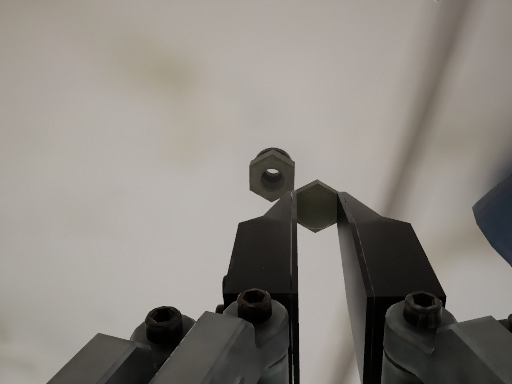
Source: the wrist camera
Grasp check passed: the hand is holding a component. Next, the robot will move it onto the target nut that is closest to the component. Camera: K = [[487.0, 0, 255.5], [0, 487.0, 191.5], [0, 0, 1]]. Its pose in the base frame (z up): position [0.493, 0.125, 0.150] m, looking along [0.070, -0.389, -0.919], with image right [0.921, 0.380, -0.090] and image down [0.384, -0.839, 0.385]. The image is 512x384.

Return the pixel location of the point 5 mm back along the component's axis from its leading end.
(316, 210)
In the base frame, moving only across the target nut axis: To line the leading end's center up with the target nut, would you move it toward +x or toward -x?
-x
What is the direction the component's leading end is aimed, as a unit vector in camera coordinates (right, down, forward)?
[0.07, -0.36, 0.93]
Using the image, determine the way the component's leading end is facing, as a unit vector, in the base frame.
[-0.01, -0.03, -1.00]
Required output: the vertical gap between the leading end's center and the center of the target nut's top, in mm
12.5 mm
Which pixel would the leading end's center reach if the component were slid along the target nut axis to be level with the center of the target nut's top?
(314, 186)
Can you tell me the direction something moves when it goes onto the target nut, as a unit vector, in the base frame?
[0.00, 0.00, -1.00]
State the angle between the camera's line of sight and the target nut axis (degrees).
21.5°
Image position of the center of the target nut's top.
(271, 179)
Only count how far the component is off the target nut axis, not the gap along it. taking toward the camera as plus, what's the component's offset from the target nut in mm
-1.6 mm
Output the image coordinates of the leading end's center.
(315, 203)
